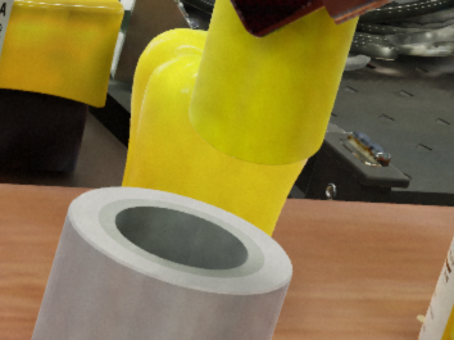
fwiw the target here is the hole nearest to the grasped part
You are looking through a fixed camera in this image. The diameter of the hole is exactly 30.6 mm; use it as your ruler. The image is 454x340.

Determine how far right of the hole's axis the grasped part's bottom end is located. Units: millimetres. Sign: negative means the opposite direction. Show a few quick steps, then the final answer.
Lower end at (256, 124), hole at (181, 237)
Gap along the axis ≈ 32.5 mm
Pushed straight in, it lands at (213, 260)
Its miss has a component of 37.2 px right
Scale that way ≈ 4.57 px/mm
Offset = 37.2 / 4.57 = 8.1 mm
Final answer: +8.1
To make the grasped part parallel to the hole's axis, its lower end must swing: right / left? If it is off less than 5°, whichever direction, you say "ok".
ok
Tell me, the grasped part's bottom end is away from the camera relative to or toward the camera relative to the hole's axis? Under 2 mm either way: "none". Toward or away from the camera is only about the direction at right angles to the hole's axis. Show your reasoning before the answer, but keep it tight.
Lower end at (256, 124), hole at (181, 237)
Gap along the axis ≈ 32.5 mm
Pushed straight in, it lands at (213, 260)
Its miss has a component of 12.2 px toward the camera
Scale that way ≈ 1.69 px/mm
Offset = 12.2 / 1.69 = 7.2 mm
Final answer: Toward
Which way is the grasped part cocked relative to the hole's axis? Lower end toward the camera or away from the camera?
Away
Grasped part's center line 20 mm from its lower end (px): (276, 46)
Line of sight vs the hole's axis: 69°
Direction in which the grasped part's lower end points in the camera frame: [-0.20, 0.76, 0.62]
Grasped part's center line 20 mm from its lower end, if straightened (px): (283, 37)
